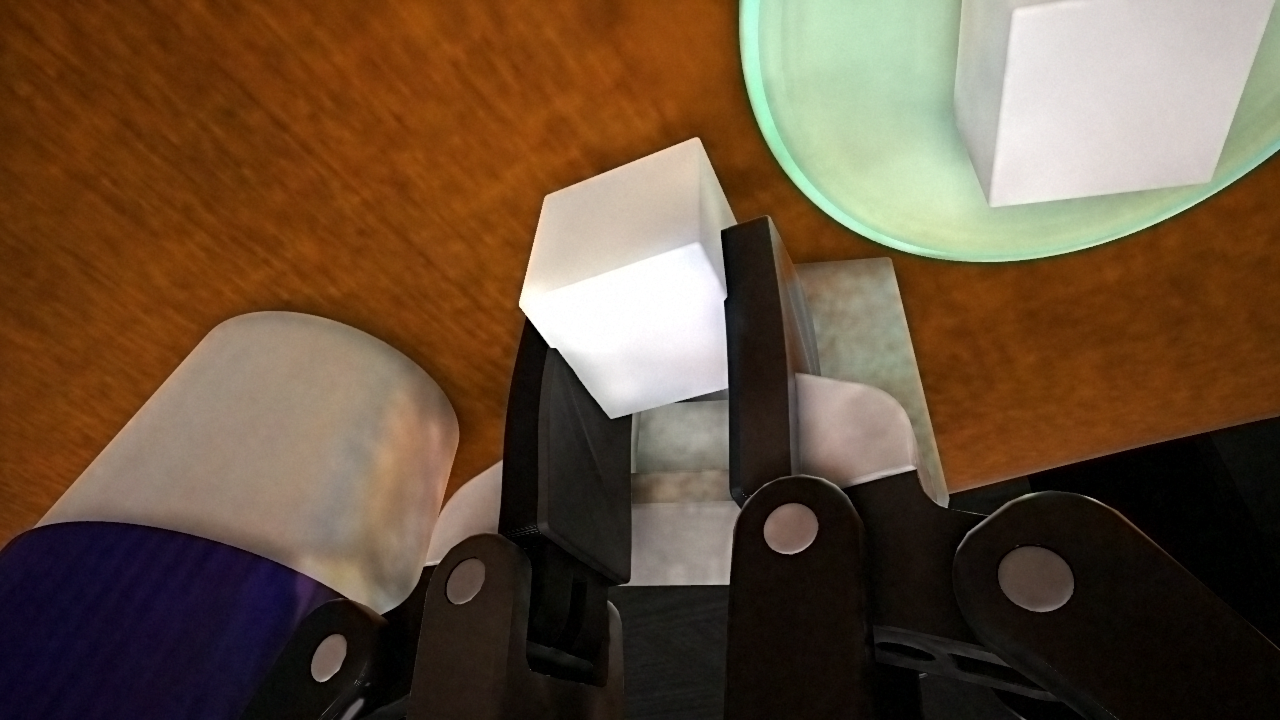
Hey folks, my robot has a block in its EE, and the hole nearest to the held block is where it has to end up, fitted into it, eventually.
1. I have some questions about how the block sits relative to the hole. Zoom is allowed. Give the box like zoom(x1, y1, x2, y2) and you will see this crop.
zoom(480, 150, 940, 610)
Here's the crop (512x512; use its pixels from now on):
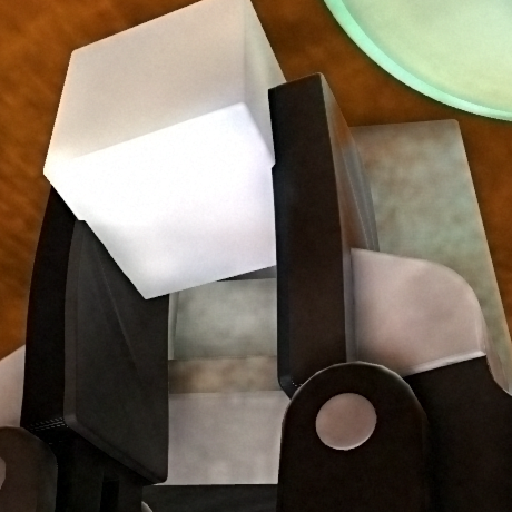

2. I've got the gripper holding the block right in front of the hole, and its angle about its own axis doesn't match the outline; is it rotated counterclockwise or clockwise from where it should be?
It's rotated 2° counterclockwise from where it should be.

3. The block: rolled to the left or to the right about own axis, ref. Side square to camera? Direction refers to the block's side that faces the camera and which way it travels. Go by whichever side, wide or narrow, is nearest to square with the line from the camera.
Left

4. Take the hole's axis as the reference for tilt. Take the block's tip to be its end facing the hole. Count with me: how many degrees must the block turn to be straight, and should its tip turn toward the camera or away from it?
3 degrees, away from the camera.

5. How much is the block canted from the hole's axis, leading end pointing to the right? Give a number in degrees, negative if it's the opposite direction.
15

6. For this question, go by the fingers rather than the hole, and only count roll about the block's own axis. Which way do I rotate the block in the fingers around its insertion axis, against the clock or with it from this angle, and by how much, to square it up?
With the clock, 2°

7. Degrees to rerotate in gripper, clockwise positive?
+2°

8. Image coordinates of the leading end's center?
(226,212)

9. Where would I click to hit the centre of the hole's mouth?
(242,285)

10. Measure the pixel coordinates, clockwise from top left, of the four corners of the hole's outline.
(165,229), (325,218), (333,353), (150,360)

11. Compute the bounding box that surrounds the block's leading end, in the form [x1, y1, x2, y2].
[139, 128, 320, 303]

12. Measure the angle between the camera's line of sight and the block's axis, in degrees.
50°

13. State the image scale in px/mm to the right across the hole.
6.8

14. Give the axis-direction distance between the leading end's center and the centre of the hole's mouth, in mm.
15.8 mm

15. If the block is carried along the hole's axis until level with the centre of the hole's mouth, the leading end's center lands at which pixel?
(240,287)
